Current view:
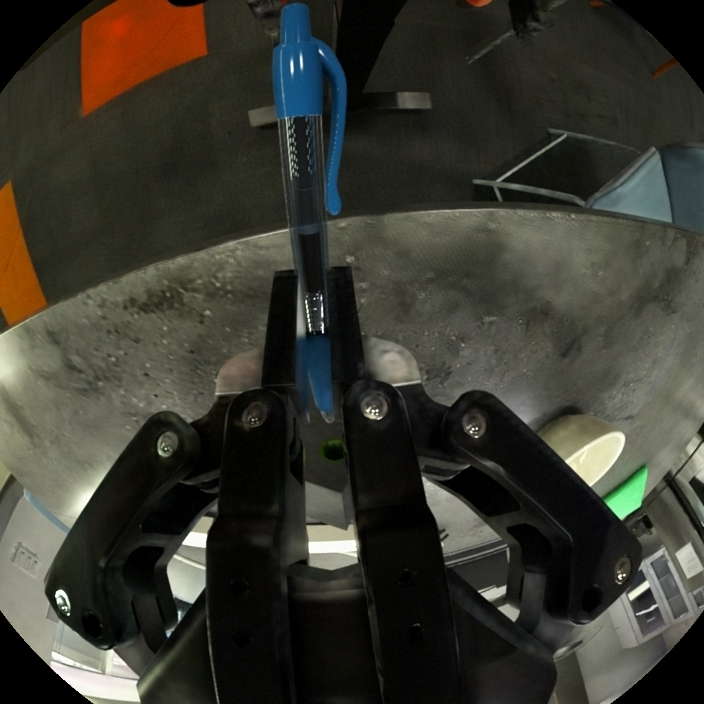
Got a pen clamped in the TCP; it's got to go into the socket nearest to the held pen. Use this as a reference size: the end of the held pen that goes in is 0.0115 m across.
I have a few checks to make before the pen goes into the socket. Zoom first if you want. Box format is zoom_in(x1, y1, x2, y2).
zoom_in(260, 310, 440, 490)
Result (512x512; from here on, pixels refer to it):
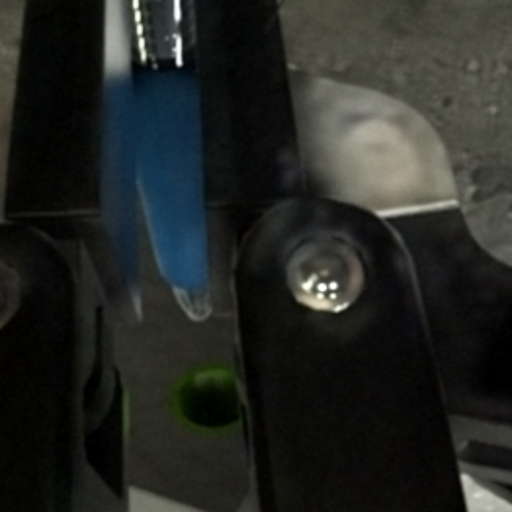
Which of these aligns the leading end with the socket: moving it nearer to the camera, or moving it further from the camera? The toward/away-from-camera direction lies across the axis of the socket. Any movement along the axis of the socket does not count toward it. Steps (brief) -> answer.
Leading end at (199, 314), socket at (214, 398)
Gap along the axis ≈ 24.1 mm
Pushed straight in, it lands at (212, 409)
Its miss has a component of 11.5 px nearer to the camera
Scale that way ≈ 4.38 px/mm
Offset = 11.5 / 4.38 = 2.6 mm
=> Further
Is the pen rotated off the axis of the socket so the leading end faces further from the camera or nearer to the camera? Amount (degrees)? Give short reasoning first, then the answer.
If it were straight, the pen would be seen about 45° from end-on
It's seen about 33° from end-on
Its back end leans 45 - 33 = 12° nearer to the camera, so its leading end points further from the camera
=> Further, 12°
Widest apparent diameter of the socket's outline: 75 px
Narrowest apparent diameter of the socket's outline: 57 px
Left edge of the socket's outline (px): (177, 402)
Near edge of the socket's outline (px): (218, 427)
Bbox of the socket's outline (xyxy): [177, 370, 252, 427]
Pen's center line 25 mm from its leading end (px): (186, 210)
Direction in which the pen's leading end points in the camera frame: [0.01, 0.72, 0.69]
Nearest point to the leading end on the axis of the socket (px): (202, 302)
